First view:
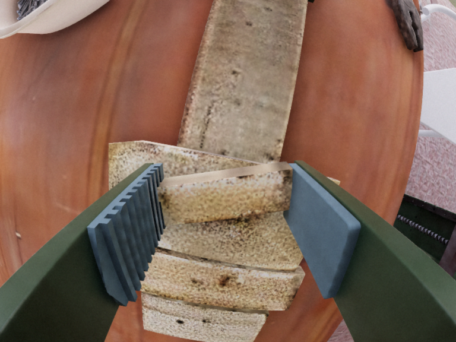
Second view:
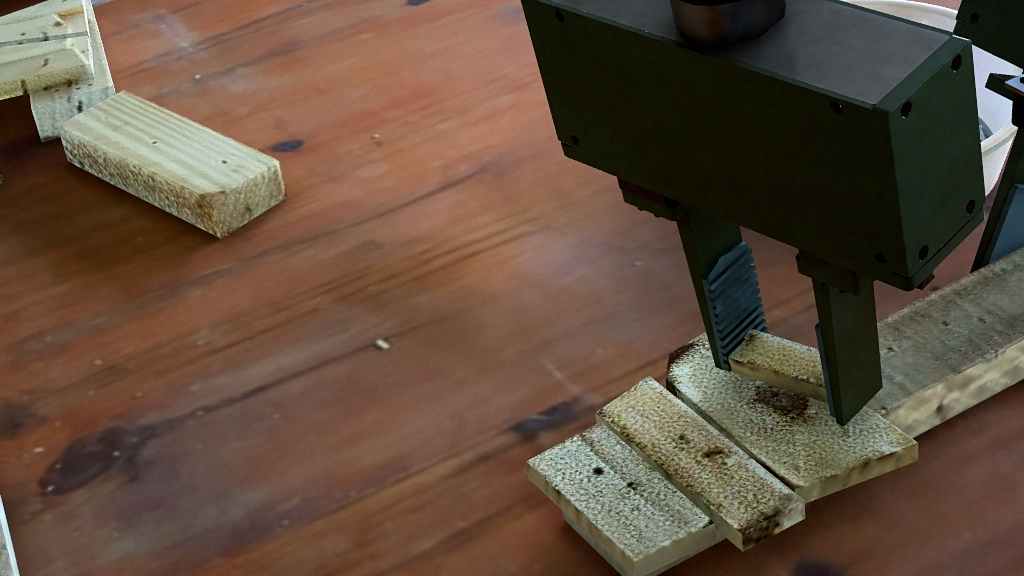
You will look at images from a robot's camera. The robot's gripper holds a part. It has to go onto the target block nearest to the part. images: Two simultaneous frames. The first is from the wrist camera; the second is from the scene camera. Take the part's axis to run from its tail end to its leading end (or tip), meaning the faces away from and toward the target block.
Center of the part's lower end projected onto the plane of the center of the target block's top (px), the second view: (799, 387)

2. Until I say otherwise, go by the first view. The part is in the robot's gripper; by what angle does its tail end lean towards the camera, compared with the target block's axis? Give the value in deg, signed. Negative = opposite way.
-11

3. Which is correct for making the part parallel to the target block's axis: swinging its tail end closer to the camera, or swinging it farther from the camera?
Closer
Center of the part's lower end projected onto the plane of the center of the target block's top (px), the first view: (224, 186)
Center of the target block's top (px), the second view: (772, 398)
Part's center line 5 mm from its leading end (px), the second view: (796, 367)

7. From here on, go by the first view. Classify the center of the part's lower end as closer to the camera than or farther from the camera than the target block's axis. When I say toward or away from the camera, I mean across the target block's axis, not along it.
Closer

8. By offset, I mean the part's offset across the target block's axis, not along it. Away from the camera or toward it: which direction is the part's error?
Toward the camera.
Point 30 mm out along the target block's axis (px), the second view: (769, 334)
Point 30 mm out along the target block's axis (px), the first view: (212, 245)
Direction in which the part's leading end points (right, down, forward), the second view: [0.26, 0.71, 0.65]

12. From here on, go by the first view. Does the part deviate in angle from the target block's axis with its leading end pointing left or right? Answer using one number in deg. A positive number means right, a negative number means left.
-1
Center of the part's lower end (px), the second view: (798, 376)

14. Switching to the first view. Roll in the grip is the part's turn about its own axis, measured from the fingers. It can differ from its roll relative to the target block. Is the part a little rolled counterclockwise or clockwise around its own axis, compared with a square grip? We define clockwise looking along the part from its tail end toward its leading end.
Counterclockwise
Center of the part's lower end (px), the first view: (224, 189)
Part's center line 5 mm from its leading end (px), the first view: (224, 195)
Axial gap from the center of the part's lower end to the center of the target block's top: 5.5 mm
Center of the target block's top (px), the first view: (215, 211)

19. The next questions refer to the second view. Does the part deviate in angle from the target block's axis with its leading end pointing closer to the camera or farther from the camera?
Farther

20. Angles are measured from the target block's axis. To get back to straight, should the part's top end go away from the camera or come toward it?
Away
